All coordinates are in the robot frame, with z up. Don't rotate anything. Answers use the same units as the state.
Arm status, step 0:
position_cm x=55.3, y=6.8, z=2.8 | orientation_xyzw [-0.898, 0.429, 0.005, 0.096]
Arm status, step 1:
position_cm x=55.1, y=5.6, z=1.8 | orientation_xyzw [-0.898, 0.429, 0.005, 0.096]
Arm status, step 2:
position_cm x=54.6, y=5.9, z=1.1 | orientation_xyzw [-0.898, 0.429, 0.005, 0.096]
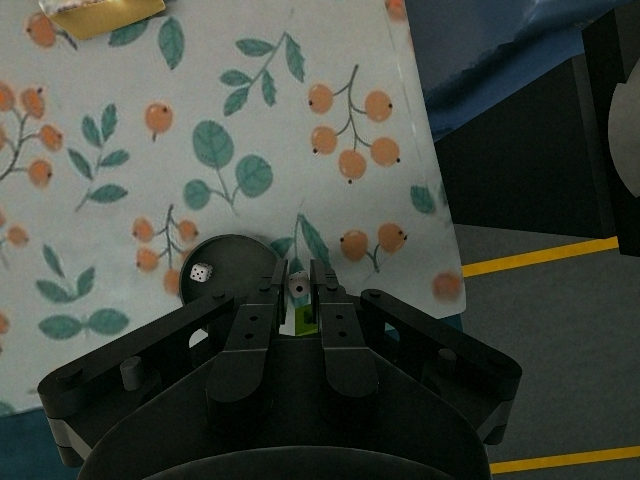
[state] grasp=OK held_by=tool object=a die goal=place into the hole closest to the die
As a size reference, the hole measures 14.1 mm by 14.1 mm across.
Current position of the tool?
x=54.6, y=5.9, z=1.1
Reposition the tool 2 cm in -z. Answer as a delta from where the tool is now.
x=0.0, y=0.0, z=-2.0
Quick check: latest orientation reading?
[-0.898, 0.429, 0.005, 0.096]
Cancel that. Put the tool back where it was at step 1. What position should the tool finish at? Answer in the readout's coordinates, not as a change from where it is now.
x=55.1, y=5.6, z=1.8
